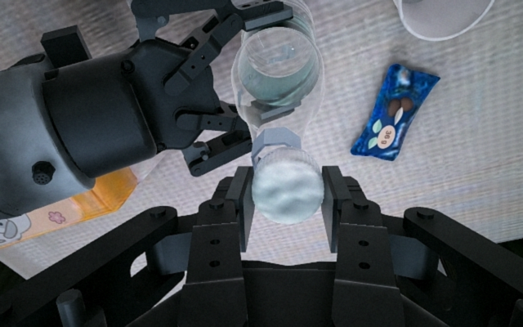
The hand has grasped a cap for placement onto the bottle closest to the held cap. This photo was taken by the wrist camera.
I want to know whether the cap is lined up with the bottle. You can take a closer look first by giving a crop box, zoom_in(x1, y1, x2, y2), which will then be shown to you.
zoom_in(220, 130, 340, 250)
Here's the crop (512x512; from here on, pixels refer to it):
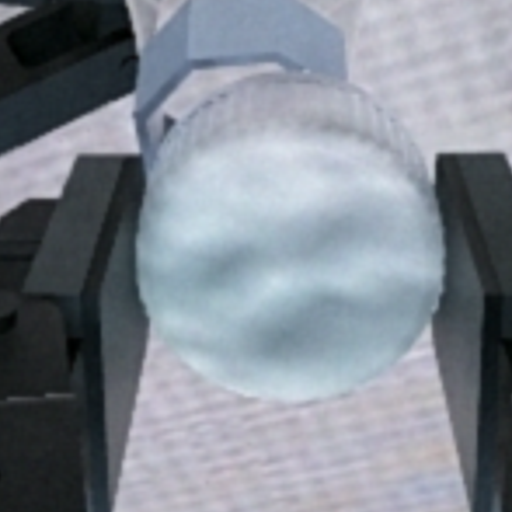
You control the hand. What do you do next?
Swing the cap's back end 17 degrees away from the camera, pivoting on its leading end. Shift the cap 5 mm left and 2 mm toward the camera. Then push it straight on.
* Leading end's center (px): (288,204)
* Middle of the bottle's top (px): (245,142)
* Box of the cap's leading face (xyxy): [147, 70, 431, 330]
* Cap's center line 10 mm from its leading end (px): (289,242)
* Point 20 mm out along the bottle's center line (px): (243,261)
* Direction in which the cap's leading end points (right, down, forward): [0.07, -0.36, 0.93]
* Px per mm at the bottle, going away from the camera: 6.9
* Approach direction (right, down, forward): [0.05, -0.62, 0.79]
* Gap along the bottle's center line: 8 mm
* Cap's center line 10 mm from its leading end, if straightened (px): (290,266)
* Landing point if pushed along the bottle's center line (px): (287,158)
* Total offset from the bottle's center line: 5 mm
